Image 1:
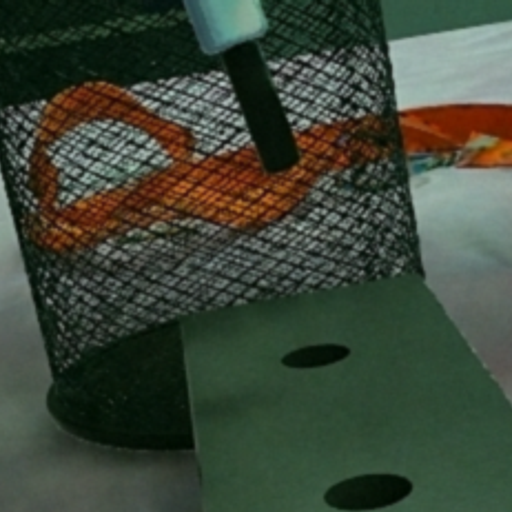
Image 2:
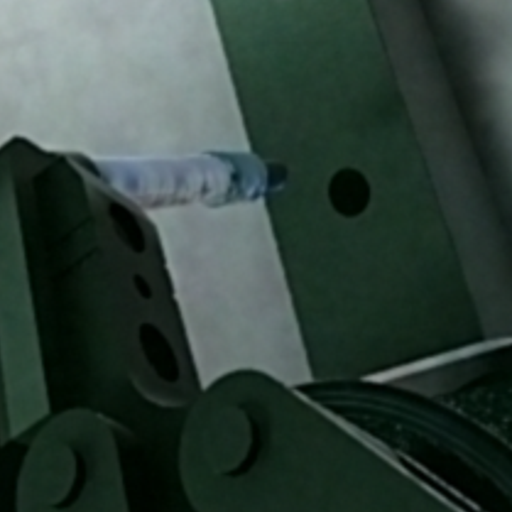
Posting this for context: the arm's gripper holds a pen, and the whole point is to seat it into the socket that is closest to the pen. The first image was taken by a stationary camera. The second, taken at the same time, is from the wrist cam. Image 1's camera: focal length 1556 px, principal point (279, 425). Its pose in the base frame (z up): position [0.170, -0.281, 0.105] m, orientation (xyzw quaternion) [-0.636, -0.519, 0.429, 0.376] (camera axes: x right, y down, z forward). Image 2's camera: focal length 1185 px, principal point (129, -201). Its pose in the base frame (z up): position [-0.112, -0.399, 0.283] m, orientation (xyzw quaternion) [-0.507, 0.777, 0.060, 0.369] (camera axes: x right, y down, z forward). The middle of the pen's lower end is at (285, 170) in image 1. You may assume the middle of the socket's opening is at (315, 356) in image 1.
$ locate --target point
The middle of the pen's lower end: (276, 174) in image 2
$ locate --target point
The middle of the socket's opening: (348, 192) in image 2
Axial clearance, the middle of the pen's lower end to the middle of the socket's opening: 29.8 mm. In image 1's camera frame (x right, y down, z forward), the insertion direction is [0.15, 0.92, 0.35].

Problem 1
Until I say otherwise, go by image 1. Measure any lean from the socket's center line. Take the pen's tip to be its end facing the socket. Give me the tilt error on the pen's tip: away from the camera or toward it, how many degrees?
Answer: Toward the camera, 7°
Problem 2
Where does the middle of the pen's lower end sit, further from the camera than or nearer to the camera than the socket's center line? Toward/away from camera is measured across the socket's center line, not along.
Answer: Nearer
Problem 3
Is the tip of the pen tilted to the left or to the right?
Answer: The tip is tilted to the right.
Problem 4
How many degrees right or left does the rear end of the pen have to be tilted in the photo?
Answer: 12° right.
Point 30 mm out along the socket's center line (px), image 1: (285, 165)
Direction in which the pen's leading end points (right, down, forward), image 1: [0.36, 0.91, 0.21]
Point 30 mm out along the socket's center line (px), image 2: (277, 186)
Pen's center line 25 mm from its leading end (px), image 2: (234, 177)
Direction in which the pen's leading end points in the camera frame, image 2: [0.44, 0.25, 0.86]
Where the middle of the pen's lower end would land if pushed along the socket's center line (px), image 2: (346, 181)
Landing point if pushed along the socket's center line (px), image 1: (315, 361)
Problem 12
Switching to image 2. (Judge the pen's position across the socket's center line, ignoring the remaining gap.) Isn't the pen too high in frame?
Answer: Yes
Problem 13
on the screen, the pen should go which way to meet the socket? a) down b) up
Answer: a
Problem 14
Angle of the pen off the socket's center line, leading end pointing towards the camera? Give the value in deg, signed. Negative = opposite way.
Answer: -14
